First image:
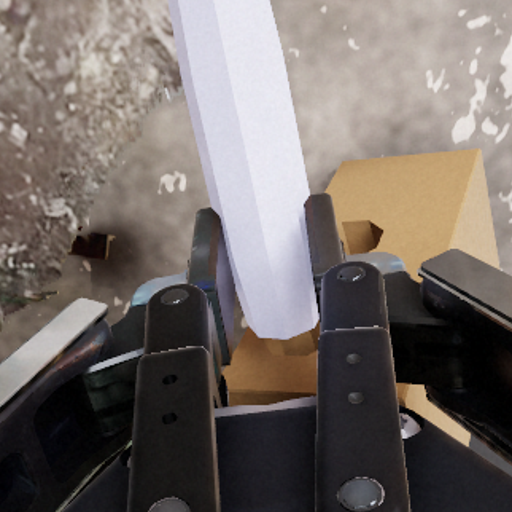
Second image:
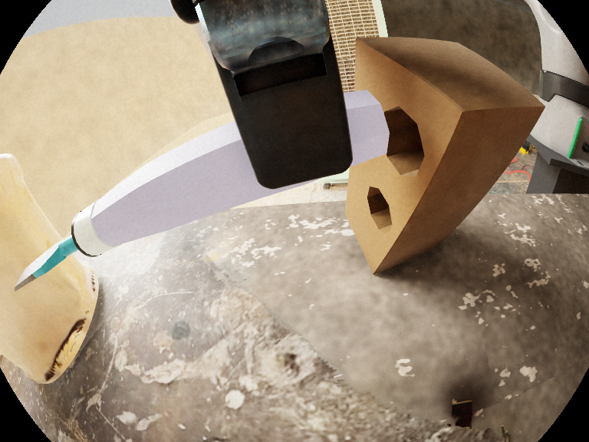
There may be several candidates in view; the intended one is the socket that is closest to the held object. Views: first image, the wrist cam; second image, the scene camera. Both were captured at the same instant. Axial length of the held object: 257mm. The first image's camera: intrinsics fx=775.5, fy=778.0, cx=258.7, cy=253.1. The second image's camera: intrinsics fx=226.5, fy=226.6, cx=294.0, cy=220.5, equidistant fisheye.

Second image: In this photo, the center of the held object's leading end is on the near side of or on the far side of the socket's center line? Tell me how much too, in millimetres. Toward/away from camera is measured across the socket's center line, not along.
5.7 mm to the near side
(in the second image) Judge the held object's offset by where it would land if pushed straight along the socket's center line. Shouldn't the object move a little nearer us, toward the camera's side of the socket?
No
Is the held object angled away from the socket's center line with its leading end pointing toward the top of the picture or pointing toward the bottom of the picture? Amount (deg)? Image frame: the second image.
1° up
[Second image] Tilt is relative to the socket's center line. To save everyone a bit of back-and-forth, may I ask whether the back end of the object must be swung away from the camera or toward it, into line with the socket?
Toward
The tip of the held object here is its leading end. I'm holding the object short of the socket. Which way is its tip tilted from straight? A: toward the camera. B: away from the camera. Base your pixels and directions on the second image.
A
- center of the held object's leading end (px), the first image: [285, 317]
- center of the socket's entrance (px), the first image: [303, 327]
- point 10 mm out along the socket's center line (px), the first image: [293, 299]
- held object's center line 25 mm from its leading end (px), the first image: [267, 232]
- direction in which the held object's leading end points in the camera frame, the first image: [0.19, 0.86, 0.46]
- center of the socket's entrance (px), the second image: [400, 142]
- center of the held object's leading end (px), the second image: [372, 123]
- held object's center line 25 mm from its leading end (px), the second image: [289, 145]
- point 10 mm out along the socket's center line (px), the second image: [375, 148]
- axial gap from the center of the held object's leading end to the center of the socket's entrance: 11.4 mm
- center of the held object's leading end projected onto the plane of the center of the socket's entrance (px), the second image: [403, 117]
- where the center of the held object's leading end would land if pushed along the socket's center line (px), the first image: [296, 350]
